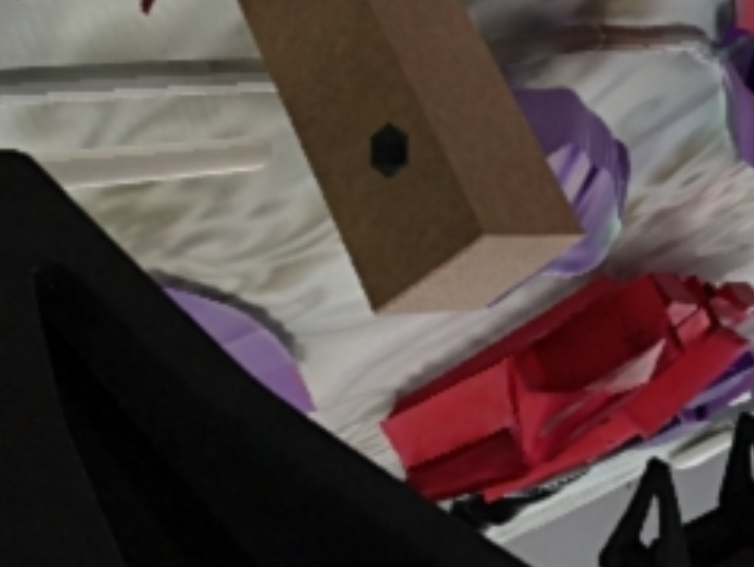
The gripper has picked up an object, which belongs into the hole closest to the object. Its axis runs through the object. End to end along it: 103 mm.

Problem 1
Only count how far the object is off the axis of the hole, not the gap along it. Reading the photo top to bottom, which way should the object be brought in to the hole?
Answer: Toward the top

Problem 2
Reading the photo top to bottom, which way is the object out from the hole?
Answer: Toward the bottom

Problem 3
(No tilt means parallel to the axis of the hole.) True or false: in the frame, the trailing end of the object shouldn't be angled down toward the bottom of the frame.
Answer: True

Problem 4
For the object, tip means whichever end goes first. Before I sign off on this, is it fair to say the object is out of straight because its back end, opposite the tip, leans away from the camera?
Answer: No

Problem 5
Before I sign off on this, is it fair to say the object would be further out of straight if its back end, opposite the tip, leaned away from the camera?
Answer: No

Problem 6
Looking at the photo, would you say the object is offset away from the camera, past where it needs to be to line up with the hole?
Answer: Yes
